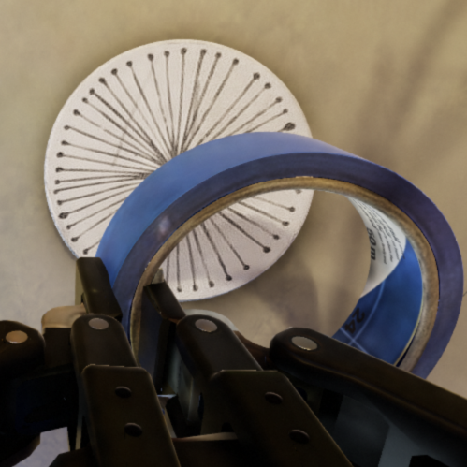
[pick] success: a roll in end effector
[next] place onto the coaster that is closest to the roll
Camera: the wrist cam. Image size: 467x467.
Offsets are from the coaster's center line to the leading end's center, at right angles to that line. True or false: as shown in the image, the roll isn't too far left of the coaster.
True

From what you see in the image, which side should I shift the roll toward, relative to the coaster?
The left

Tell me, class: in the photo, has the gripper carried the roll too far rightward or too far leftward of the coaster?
It has carried it too far rightward.

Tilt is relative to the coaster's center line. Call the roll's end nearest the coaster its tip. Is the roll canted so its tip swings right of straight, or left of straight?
Left

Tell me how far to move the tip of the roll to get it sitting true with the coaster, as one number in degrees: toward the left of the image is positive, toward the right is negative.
-9°

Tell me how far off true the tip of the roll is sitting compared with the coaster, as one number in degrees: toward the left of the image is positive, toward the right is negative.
9°

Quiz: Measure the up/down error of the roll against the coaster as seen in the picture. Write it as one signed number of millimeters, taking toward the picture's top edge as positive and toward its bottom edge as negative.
-26 mm

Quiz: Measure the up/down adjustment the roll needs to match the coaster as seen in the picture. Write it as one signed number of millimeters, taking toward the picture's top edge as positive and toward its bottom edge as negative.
+26 mm

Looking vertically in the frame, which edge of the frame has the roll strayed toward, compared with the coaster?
The bottom edge

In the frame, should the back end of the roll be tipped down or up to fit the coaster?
up

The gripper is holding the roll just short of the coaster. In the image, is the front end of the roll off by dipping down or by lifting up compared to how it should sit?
up

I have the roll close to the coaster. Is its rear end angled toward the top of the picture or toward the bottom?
Bottom
